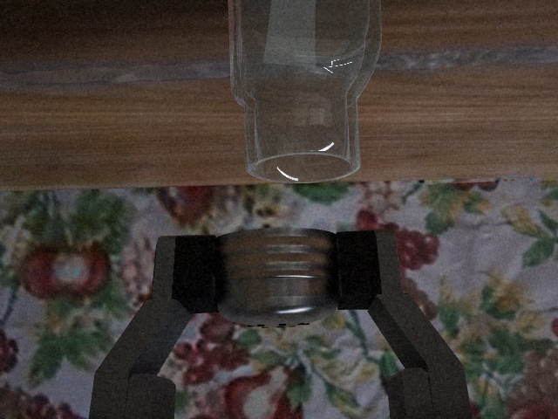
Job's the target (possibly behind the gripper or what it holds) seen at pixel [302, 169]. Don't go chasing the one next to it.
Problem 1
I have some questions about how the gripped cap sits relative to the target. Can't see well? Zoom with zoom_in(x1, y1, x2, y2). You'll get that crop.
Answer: zoom_in(150, 129, 440, 419)
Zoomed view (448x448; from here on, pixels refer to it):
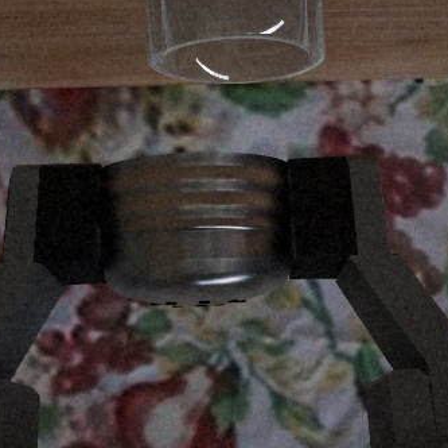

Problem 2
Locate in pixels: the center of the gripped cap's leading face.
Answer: (193, 171)

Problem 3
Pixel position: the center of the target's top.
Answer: (235, 61)

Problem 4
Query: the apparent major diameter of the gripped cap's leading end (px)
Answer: 191

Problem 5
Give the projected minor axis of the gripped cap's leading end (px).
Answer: 34

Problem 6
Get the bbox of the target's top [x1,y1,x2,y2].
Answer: [147, 33, 324, 83]

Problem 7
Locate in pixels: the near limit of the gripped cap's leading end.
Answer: (190, 152)

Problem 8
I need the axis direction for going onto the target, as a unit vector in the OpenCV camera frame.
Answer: [-0.02, -0.98, 0.20]

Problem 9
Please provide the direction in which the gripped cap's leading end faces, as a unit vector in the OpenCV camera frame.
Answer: [-0.04, -0.97, 0.24]

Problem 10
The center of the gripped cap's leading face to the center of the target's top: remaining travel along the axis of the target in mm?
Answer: 17.9 mm

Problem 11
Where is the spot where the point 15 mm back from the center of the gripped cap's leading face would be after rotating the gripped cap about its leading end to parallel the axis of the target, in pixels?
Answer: (195, 260)

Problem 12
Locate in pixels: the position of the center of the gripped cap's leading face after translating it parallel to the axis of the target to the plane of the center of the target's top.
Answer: (191, 70)

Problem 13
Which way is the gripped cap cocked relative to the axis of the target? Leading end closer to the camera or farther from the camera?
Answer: Farther

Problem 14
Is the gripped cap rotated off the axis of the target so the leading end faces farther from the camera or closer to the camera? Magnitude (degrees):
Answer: 2° farther

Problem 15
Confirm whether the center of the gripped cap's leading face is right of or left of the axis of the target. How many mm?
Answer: 7.6 mm left

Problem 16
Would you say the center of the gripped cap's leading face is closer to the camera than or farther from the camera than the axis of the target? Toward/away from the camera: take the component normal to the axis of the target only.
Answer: Farther
